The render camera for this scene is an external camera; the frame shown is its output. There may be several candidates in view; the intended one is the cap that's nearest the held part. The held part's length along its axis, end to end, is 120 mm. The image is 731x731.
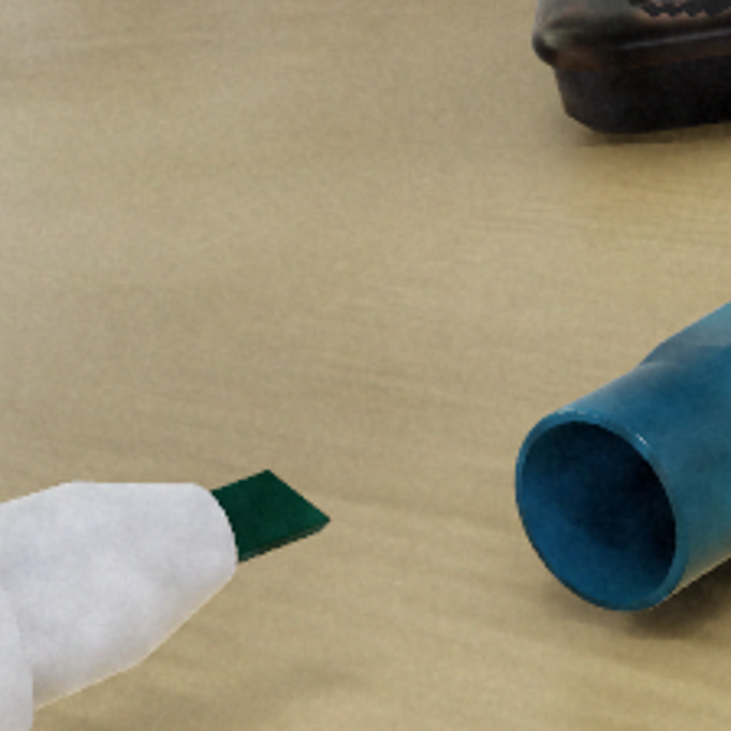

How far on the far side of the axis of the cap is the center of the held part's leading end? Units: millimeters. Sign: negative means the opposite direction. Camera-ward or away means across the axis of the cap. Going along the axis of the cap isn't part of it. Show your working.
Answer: Leading end at (316, 507), cap at (596, 513)
Gap along the axis ≈ 15.7 mm
Pushed straight in, it lands at (471, 425)
Its miss has a component of 67.3 px to the far side
Scale that way ≈ 10.35 px/mm
Offset = 67.3 / 10.35 = 6.5 mm
=> 6.5

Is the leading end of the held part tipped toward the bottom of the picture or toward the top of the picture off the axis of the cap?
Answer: down

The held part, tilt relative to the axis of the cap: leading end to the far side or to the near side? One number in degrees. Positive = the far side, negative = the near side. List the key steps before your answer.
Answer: If it were straight, the held part would be seen about 50° from end-on
It's seen about 63° from end-on
Its tail end leans 63 - 50 = 13° to the far side, so its leading end points to the near side
=> -13

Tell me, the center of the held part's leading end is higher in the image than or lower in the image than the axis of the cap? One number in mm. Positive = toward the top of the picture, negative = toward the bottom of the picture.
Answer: 9.3
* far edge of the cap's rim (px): (537, 544)
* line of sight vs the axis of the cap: 45°
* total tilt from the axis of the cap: 14°
